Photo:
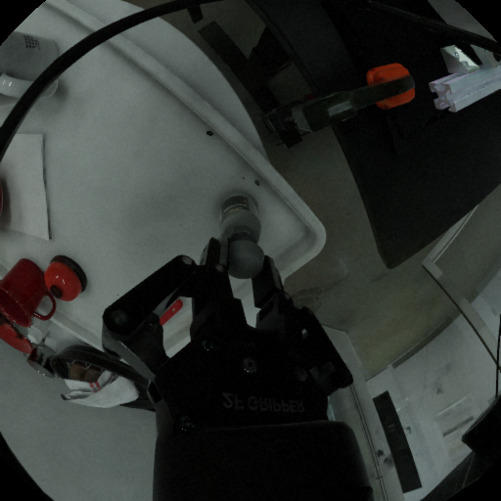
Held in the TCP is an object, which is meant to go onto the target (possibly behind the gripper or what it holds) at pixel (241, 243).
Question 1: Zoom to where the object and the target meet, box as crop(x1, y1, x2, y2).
crop(180, 200, 280, 300)
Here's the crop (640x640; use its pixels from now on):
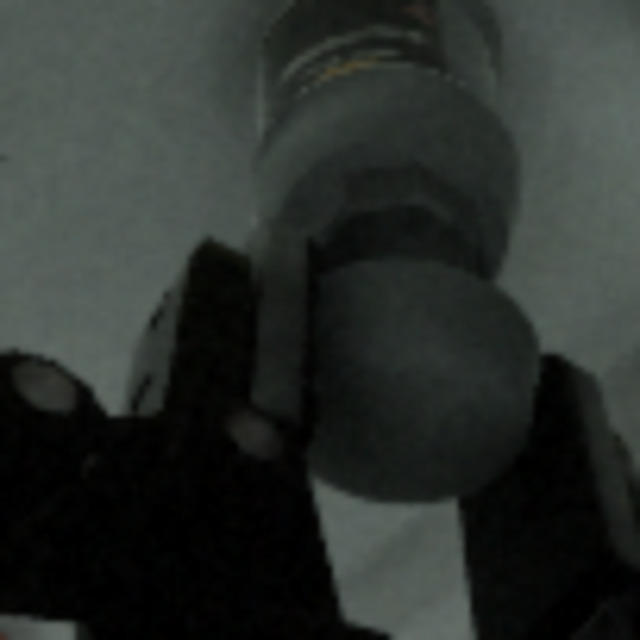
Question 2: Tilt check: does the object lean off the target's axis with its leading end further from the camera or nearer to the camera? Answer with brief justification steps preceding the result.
Leading end at (405, 358)
10 mm back along its center line: (399, 423)
If it were straight, that would be at (411, 411)
The difference has a component of 11.8 px further from the camera
At about 7.12 px/mm, that's 11.8 / 7.12 = 1.7 mm
Its rear end leans asin(1.7 / 10) = 10° that way, so its leading end points nearer to the camera
So: nearer
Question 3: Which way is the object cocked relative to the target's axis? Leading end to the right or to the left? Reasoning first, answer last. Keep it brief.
Leading end at (405, 358)
10 mm back along its center line: (399, 423)
If it were straight, that would be at (411, 411)
The difference has a component of 13.4 px to the left
At about 9.15 px/mm, that's 13.4 / 9.15 = 1.5 mm
Its rear end leans asin(1.5 / 10) = 9° that way, so its leading end points to the right
So: right
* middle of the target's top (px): (395, 277)
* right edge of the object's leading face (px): (541, 357)
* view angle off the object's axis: 46 degrees
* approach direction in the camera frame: [-0.09, -0.56, 0.82]
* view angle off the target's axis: 33 degrees
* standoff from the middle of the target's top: 20.4 mm
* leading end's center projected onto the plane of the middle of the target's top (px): (394, 265)
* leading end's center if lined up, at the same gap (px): (405, 371)
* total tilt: 13 degrees
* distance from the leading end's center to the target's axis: 1.8 mm
